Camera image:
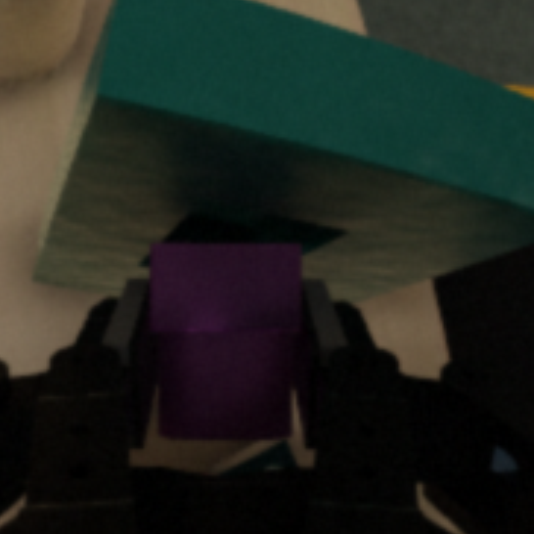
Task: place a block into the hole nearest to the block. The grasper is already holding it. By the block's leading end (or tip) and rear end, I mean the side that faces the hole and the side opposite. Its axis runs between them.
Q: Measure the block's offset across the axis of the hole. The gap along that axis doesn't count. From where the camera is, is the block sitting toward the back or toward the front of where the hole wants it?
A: front

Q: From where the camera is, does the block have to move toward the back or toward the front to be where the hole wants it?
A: back

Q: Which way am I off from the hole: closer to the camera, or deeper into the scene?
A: Closer to the camera.

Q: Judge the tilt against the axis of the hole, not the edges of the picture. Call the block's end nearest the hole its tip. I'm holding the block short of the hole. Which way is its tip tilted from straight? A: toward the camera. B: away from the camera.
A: A

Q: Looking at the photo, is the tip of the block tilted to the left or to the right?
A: To the left.
